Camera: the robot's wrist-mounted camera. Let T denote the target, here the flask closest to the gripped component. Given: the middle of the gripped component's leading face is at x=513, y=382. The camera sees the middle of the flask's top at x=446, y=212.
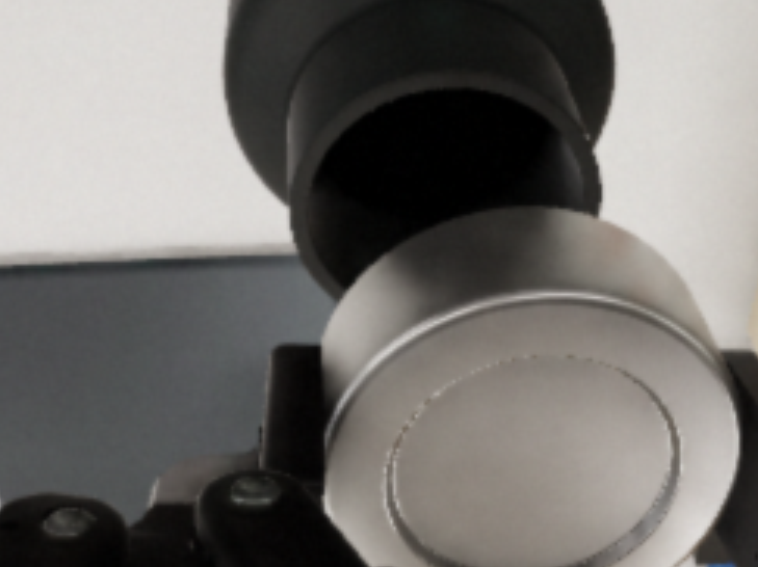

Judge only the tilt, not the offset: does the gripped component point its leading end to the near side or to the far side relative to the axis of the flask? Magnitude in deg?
far side, 6.8 degrees
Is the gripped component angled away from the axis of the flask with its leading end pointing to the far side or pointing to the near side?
far side
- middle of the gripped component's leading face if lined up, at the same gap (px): x=468, y=324
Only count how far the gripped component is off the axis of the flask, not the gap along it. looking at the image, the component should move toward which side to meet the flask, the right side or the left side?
the left side
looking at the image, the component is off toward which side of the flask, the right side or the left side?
the right side
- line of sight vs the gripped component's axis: 36.2 degrees
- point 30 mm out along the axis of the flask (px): x=470, y=337
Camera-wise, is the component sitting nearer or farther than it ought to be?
farther
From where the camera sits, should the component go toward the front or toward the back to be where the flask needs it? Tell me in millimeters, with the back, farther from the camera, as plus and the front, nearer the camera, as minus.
-12.2 mm
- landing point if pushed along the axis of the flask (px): x=488, y=268
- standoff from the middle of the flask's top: 27.2 mm
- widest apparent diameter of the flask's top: 315 px
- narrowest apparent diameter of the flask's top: 261 px
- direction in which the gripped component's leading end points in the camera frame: [0.00, -0.56, 0.83]
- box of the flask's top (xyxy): [289, 71, 602, 333]
